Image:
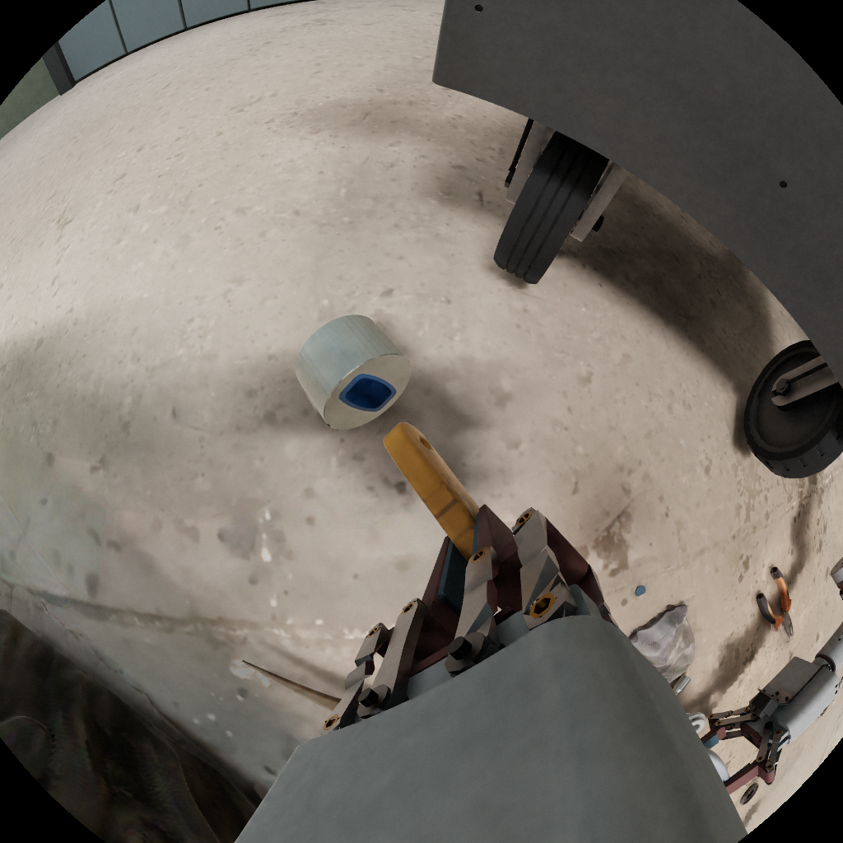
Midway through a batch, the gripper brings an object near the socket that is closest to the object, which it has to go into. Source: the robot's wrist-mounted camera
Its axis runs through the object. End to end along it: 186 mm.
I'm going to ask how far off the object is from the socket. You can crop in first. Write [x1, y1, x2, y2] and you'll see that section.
[270, 310, 500, 540]
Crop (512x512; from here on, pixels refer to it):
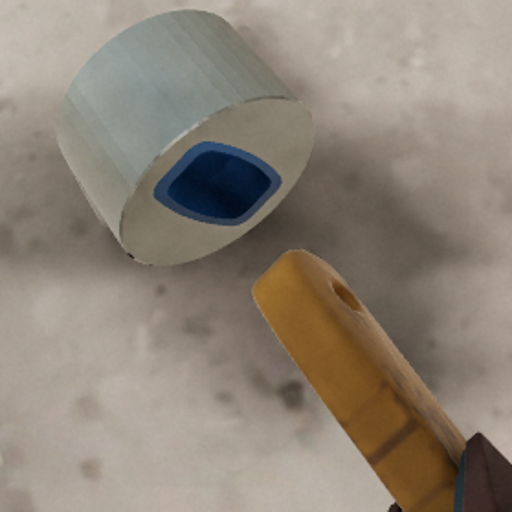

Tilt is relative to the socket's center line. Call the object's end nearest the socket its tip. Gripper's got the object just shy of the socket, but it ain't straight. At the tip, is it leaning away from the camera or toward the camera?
Away

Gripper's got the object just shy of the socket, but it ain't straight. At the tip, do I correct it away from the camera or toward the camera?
Toward

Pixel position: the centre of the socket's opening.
[222, 187]

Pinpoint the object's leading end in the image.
[288, 272]

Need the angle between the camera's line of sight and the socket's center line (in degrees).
60.0

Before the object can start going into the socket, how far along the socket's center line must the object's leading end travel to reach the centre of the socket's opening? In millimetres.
32.1 mm

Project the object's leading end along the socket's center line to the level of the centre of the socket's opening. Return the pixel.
[222, 187]

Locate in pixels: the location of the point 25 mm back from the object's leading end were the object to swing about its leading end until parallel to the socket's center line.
[346, 345]
